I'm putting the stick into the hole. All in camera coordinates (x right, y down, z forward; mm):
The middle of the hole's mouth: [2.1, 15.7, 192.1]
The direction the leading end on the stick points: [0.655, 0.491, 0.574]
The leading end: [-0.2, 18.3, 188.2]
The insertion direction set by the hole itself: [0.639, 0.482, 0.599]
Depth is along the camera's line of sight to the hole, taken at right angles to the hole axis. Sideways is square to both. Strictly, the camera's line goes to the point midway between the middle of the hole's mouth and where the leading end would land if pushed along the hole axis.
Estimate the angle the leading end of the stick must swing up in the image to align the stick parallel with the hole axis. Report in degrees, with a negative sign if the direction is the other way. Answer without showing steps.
0.0
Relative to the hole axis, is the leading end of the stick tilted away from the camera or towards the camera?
towards
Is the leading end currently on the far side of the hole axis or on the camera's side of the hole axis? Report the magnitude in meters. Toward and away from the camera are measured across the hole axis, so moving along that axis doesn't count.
camera's side, 0.0027 m
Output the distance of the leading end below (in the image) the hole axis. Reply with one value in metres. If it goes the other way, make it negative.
0.0037
